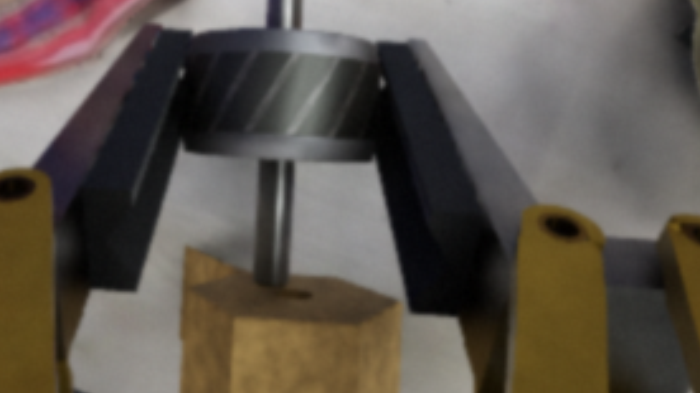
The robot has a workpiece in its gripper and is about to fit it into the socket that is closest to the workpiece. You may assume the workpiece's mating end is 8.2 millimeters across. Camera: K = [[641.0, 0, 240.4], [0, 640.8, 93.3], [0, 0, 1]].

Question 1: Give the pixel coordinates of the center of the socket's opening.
(293, 294)

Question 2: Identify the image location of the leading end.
(270, 283)

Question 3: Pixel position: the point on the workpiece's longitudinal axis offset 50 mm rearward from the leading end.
(282, 62)

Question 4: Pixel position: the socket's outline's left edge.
(273, 292)

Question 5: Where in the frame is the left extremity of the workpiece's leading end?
(252, 282)

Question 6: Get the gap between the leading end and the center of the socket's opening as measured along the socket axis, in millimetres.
2.9 mm

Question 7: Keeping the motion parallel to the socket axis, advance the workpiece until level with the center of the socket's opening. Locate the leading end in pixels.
(270, 296)

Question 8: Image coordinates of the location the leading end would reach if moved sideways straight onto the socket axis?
(293, 281)
